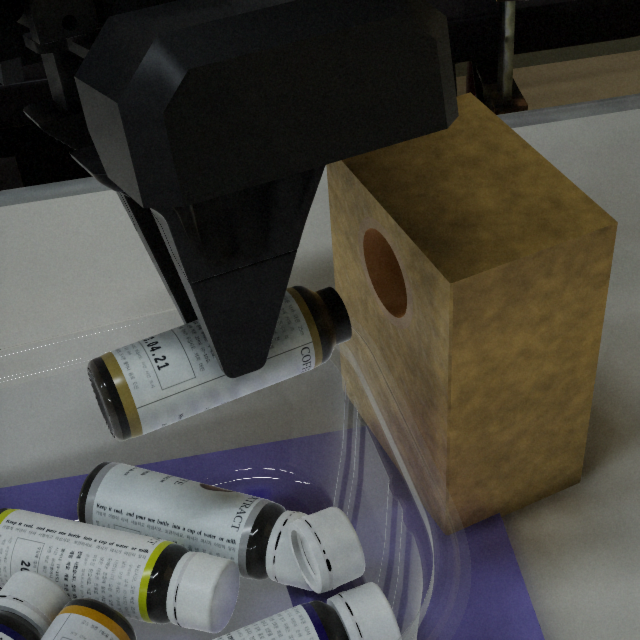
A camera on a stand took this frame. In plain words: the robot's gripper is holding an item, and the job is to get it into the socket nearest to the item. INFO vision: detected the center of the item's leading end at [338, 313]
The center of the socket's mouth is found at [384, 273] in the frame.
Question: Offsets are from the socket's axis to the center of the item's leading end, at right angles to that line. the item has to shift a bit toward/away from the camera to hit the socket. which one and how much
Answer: toward, 1.7 mm
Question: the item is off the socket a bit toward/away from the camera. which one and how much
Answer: away, 1.7 mm
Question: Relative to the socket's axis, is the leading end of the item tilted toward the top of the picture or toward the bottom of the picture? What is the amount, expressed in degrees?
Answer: up, 0.4 deg
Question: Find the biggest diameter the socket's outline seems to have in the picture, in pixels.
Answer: 95 px
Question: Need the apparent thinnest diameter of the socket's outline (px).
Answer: 32 px
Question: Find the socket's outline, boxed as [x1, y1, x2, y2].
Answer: [363, 228, 407, 317]
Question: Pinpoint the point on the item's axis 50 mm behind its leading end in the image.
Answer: [171, 376]
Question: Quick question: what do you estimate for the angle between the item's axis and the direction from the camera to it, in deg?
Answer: 72.7 deg
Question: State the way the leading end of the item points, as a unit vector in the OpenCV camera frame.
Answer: [0.90, -0.34, 0.28]
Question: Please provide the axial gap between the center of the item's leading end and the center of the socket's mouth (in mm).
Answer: 16.2 mm
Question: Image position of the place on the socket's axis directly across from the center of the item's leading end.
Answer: [332, 291]
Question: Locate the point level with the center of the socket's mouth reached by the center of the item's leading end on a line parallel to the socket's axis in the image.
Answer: [390, 294]
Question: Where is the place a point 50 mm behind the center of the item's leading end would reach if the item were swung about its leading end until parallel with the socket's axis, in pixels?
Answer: [170, 374]
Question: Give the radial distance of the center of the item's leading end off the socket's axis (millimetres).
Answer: 6.5 mm
